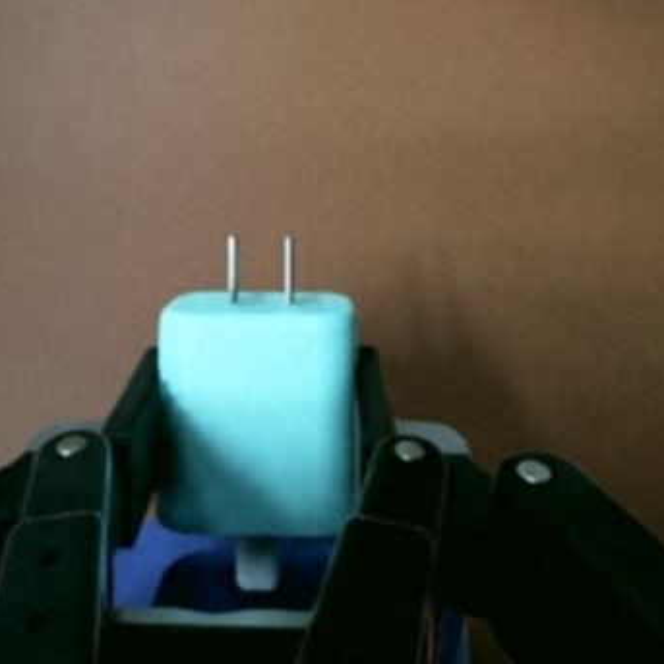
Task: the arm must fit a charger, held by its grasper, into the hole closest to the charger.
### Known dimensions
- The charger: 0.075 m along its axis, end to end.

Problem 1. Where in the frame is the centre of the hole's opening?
(257, 589)
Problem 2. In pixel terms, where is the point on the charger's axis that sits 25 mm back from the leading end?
(259, 464)
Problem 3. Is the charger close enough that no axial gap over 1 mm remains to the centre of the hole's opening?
yes
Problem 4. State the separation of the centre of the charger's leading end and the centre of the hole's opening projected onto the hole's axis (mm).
0.5 mm
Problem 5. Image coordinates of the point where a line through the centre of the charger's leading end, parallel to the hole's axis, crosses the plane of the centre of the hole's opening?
(258, 588)
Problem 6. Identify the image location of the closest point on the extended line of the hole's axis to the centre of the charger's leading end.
(257, 587)
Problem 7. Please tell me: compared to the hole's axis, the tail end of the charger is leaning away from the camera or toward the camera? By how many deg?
away, 2.6°
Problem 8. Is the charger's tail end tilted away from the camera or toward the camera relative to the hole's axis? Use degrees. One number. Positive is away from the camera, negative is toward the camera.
+2.6
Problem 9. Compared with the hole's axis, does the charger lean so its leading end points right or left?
left
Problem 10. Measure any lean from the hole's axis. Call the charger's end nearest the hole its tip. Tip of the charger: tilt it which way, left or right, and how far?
4.3° to the right
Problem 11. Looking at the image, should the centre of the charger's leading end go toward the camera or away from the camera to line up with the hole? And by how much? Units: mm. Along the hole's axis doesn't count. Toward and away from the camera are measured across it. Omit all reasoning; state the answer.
toward, 0.3 mm
